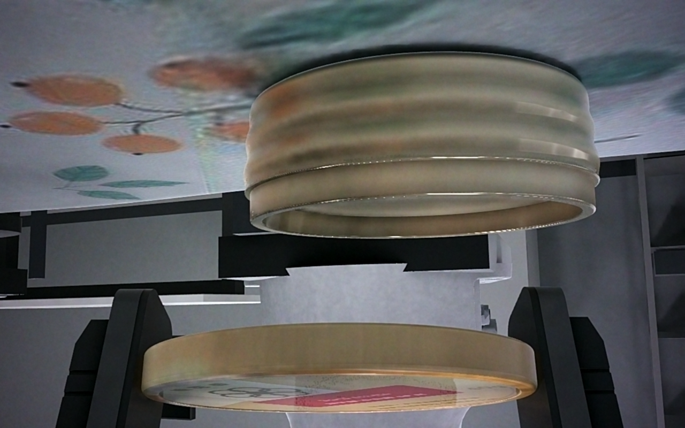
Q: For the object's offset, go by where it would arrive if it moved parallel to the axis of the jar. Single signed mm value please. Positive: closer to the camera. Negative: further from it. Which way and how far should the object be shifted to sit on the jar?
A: -8
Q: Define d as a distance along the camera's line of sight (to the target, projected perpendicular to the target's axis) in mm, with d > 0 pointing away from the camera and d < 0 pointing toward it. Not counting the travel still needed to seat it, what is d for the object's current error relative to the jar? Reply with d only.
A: -8
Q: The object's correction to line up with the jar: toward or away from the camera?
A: Away
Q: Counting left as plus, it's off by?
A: 17 mm
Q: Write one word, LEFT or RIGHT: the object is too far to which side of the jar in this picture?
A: LEFT
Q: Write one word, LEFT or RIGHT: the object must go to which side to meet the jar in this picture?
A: RIGHT
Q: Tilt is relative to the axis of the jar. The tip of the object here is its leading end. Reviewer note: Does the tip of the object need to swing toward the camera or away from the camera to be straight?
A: The tip needs to swing 12.8° toward the camera.
